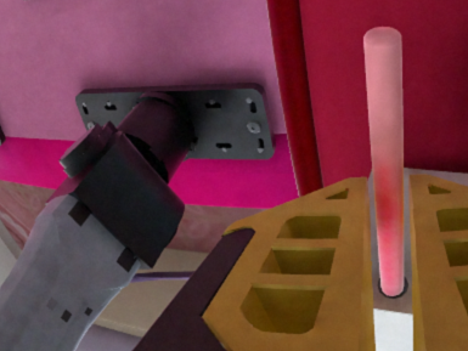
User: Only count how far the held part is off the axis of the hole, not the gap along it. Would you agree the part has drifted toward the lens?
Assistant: Yes
